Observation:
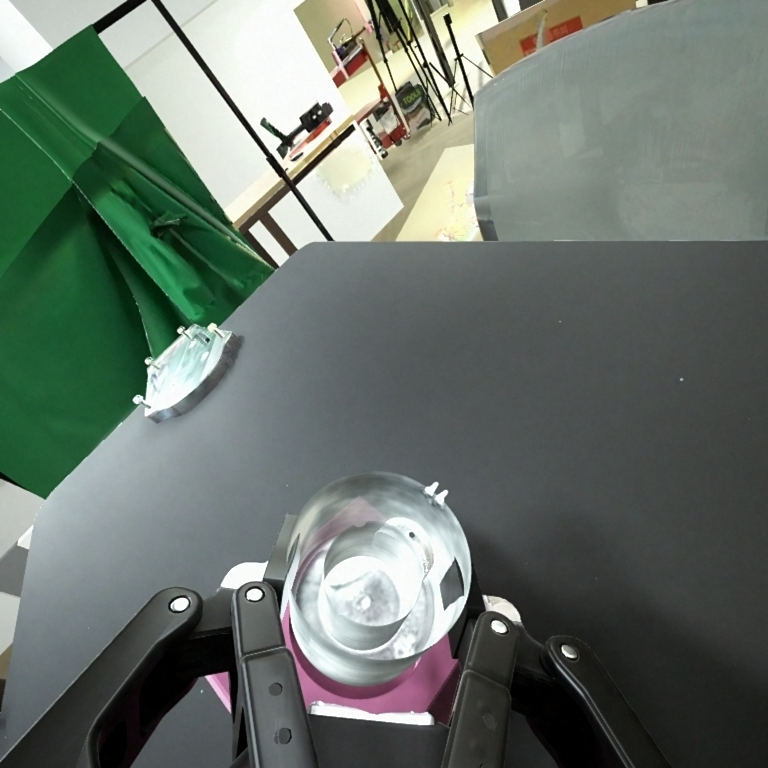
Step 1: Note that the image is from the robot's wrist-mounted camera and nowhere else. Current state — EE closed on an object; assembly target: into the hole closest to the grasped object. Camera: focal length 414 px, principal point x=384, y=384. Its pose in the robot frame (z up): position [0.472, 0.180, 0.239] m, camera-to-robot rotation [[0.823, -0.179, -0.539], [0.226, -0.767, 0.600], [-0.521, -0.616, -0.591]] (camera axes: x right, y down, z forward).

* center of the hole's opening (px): x=359, y=614
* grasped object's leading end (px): x=363, y=600
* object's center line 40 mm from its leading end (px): x=377, y=562
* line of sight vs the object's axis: 17.7 degrees
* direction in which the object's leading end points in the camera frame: [-0.15, 0.69, 0.71]
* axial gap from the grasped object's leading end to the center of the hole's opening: 13.7 mm
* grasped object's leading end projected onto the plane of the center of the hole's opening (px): x=359, y=614
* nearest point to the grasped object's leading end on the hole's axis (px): x=363, y=600
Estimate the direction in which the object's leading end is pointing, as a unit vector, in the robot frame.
[-0.63, -0.14, -0.76]
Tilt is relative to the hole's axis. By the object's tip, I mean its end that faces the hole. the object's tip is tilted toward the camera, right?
no
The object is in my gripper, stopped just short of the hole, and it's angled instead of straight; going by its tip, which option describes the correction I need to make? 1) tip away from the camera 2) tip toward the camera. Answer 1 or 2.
2
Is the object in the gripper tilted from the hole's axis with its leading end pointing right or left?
left
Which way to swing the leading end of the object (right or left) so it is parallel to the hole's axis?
right
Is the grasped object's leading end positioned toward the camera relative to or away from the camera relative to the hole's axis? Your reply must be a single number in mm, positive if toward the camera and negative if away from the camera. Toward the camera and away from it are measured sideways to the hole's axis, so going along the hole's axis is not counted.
-0.1
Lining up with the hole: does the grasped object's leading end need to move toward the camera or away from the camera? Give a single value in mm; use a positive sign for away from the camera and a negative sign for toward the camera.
-0.1
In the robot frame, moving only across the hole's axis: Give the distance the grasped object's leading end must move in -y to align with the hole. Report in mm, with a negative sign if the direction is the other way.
+0.1
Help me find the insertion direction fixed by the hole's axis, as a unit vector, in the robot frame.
[-0.59, -0.25, -0.77]
